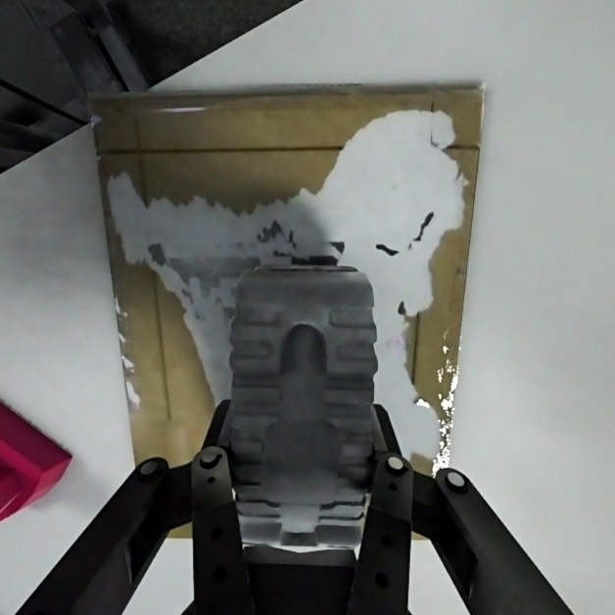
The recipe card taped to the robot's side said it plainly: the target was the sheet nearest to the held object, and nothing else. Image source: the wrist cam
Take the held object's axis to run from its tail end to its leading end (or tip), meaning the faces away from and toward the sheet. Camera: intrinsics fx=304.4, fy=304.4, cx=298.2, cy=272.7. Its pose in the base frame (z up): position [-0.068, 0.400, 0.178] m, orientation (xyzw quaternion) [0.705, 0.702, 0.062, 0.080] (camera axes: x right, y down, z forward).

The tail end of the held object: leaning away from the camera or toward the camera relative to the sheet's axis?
Away
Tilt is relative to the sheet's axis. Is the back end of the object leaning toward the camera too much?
No
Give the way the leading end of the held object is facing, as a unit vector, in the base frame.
[-0.06, -0.01, -1.00]
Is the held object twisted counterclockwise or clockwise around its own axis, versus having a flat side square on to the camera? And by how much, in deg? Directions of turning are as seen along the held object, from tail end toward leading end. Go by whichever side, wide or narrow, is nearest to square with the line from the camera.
Clockwise, 1 degree
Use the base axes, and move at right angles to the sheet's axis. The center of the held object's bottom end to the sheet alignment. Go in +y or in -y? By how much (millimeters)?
-y, 11 mm
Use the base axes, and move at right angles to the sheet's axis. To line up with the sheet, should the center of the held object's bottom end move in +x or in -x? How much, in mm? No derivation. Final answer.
-x, 13 mm
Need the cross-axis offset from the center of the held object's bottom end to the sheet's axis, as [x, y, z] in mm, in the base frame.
[-12.5, -10.7, 0.0]
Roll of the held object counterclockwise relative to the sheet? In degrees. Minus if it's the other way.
-1
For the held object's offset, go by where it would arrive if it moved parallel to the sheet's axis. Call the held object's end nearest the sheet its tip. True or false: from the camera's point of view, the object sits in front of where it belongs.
False
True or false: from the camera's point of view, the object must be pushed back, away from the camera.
False
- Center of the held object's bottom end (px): (303, 385)
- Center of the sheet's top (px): (286, 349)
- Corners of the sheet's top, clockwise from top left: (81, 87), (489, 80), (440, 544), (142, 538)
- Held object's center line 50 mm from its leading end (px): (303, 462)
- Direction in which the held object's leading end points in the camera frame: [0.02, -0.26, 0.96]
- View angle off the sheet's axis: 26 degrees
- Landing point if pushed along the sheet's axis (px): (304, 368)
